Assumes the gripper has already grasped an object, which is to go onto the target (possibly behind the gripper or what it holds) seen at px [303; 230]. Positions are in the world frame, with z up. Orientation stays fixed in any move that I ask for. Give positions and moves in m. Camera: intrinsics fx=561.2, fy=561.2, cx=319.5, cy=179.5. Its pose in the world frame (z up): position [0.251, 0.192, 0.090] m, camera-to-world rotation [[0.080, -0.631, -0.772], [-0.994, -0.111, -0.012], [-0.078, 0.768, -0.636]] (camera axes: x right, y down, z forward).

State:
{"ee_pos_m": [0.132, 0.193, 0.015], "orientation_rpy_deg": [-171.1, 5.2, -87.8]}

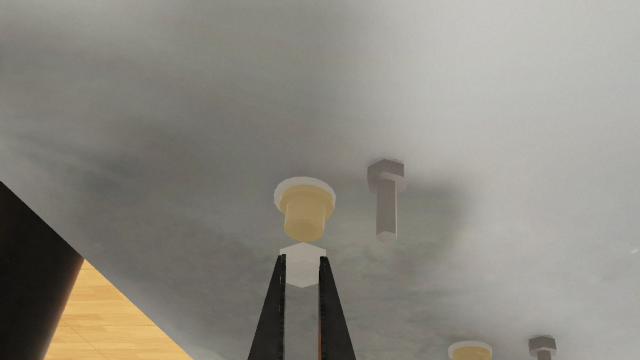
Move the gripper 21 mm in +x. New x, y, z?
[0.153, 0.193, 0.015]

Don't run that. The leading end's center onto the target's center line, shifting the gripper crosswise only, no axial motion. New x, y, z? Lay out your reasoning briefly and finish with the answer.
Now at [0.132, 0.193, 0.015]
Move by [0.005, 0.000, 0.000]
x: 0.132 + 0.005 = 0.137
y: 0.193 + 0.000 = 0.193
z: 0.015 + 0.000 = 0.015
=> [0.137, 0.193, 0.015]
